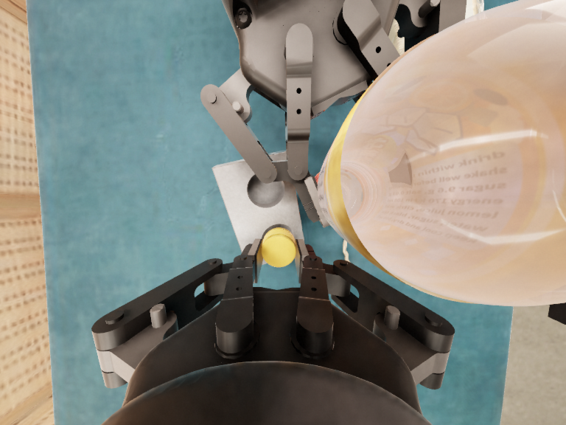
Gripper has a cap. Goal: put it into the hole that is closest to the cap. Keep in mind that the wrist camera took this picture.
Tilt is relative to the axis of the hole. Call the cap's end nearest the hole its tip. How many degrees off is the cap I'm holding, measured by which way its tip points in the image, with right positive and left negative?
7°
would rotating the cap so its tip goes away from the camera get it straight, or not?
no
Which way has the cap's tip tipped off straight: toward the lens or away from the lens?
Away from the lens, by 14°.
